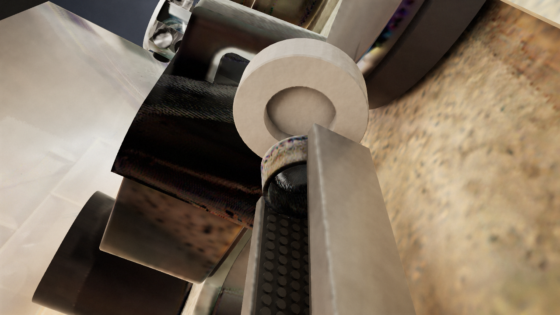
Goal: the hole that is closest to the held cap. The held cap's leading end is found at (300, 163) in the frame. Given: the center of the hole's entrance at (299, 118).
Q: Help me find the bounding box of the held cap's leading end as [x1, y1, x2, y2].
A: [260, 133, 340, 190]
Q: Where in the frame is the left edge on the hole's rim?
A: (263, 114)
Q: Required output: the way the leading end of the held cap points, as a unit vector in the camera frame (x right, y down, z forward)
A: [-0.08, -0.69, 0.72]
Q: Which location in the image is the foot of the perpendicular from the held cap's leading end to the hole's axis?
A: (294, 162)
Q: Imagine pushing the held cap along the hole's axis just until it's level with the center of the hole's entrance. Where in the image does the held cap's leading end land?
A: (305, 119)
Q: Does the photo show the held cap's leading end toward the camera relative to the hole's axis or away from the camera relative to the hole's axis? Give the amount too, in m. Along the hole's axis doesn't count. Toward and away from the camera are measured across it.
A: away, 0.0003 m
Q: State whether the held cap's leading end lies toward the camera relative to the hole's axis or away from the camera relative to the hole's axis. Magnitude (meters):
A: away, 0.0003 m
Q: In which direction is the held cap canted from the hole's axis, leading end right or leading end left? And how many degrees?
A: left, 10.6°
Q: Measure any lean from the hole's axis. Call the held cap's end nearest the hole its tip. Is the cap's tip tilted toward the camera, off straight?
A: Yes.
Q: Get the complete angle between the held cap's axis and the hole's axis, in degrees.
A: 11.6°
